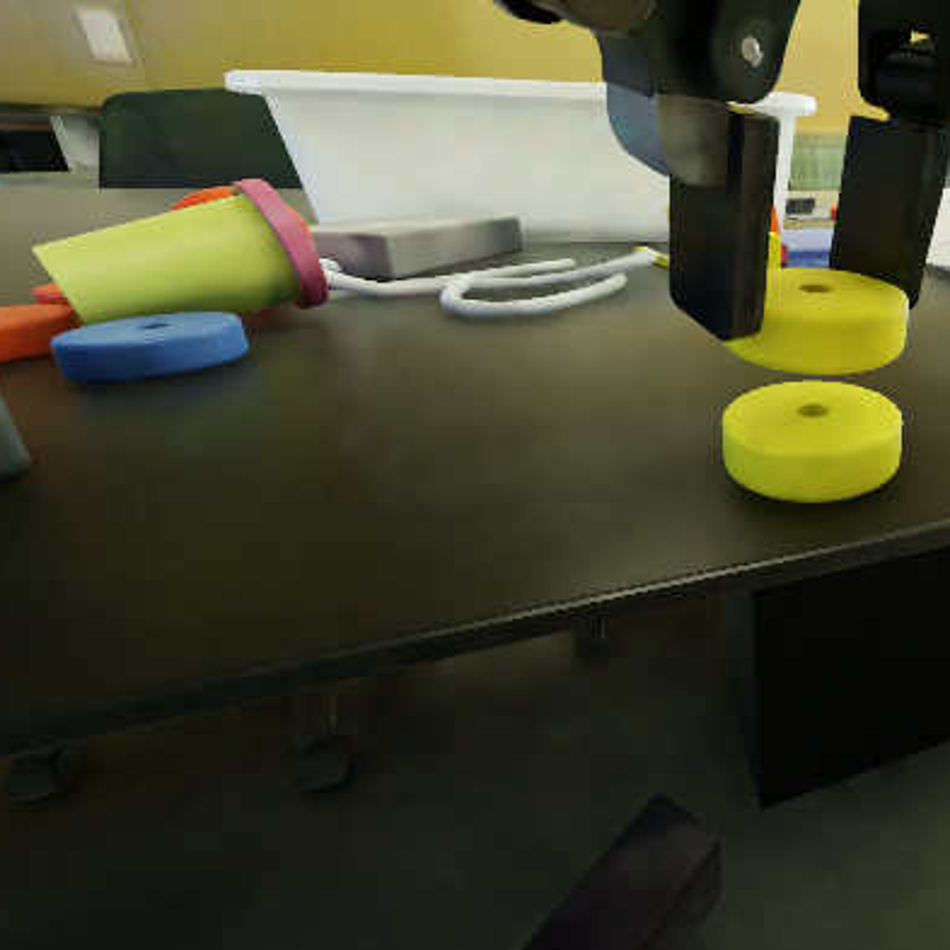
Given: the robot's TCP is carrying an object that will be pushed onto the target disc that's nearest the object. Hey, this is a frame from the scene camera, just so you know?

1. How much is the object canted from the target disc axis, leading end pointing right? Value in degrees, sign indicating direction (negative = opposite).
-3
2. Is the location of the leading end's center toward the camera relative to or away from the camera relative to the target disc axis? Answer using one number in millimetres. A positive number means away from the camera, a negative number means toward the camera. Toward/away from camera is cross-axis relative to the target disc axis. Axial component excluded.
3
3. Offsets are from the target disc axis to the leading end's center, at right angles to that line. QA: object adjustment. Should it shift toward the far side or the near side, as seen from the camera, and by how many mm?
Near side, 3 mm
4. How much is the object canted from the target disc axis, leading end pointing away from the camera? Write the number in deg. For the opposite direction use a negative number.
3
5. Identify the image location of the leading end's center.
(813, 341)
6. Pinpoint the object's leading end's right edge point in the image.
(902, 345)
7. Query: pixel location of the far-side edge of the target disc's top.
(813, 379)
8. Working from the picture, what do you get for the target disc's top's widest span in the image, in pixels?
179
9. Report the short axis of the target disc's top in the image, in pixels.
70
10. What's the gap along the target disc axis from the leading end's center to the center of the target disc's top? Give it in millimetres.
14 mm
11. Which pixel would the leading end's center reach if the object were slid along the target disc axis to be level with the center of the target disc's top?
(812, 404)
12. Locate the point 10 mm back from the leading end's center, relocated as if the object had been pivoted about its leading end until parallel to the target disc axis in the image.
(813, 291)
